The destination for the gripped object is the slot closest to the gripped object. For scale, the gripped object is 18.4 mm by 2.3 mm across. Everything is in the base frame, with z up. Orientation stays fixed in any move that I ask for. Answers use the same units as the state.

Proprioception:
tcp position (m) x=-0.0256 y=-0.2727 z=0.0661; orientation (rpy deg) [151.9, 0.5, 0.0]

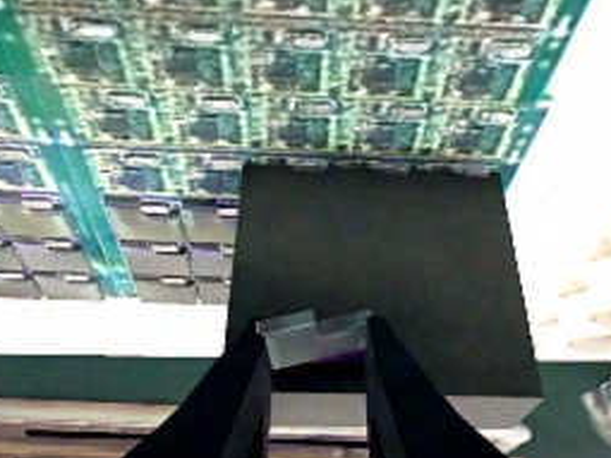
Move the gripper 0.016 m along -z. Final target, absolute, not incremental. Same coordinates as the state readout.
x=-0.0256 y=-0.2727 z=0.0501
